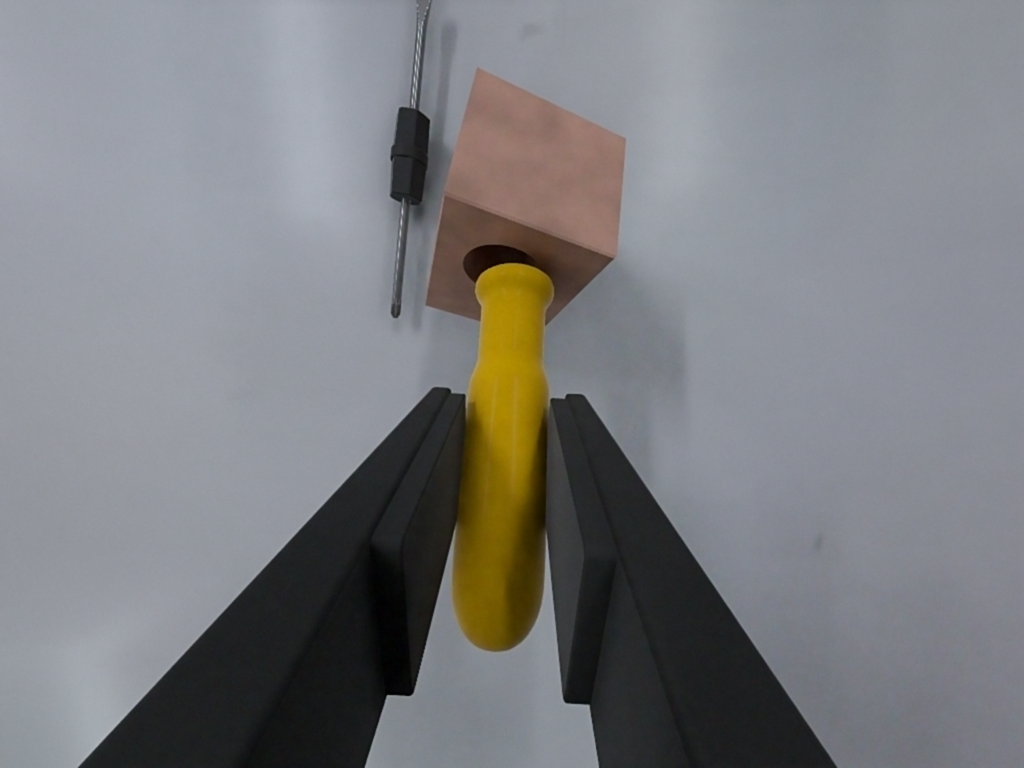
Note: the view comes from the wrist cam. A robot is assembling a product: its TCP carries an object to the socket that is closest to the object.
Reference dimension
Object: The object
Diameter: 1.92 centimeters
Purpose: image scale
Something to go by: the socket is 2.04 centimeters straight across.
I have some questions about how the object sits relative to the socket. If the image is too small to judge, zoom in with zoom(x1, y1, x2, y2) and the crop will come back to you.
zoom(260, 190, 740, 670)
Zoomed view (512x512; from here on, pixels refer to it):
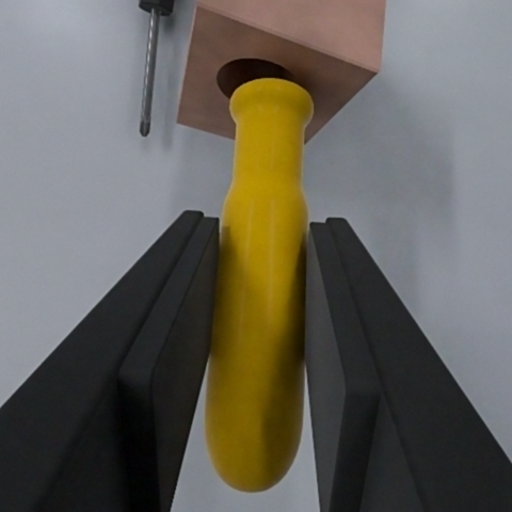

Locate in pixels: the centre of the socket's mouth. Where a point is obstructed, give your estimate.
(258, 87)

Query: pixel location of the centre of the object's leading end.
(272, 101)

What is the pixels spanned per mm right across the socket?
4.2

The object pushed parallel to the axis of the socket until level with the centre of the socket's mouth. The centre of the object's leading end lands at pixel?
(274, 88)

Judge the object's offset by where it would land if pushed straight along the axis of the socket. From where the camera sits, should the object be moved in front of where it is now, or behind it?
behind

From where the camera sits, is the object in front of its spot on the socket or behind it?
in front

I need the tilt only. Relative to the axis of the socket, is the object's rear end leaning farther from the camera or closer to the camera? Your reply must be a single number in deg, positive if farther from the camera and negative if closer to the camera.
-1.0

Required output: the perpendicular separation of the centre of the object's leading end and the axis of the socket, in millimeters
3.7
